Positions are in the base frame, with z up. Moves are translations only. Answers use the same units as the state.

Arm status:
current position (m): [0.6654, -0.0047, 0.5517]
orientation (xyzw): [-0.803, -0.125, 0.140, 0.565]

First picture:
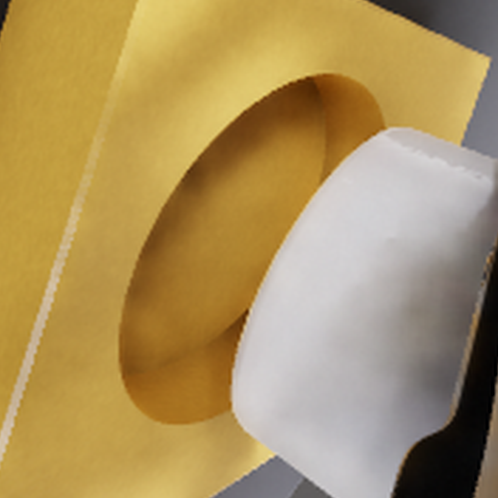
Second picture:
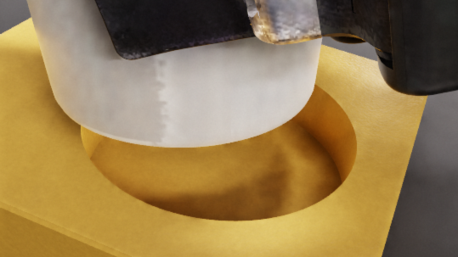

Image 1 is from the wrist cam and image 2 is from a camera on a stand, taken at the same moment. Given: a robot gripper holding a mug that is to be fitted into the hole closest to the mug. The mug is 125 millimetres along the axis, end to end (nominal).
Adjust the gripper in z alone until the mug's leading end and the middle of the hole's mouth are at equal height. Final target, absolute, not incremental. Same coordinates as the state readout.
[0.6654, -0.0047, 0.5455]
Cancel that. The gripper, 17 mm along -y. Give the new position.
[0.6654, -0.0217, 0.5517]
